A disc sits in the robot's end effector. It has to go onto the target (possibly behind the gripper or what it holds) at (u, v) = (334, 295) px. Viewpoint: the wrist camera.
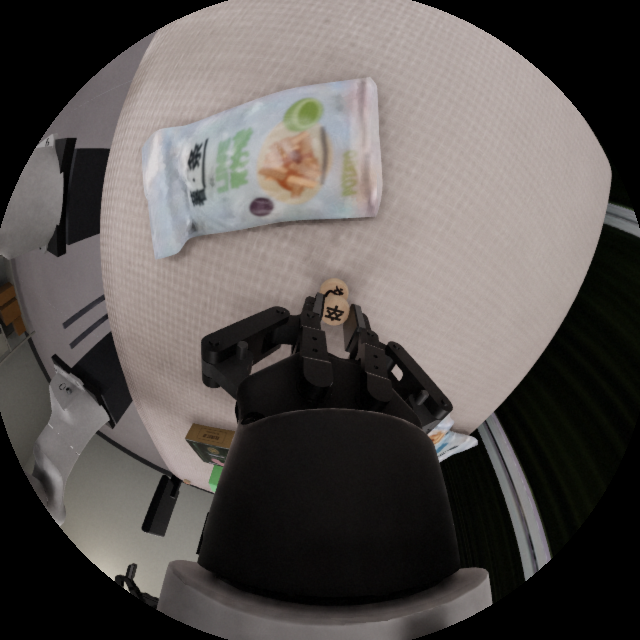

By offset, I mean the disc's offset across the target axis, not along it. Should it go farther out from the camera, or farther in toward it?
Farther in toward the camera, 9.2 mm.

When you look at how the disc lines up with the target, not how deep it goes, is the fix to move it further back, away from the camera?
No
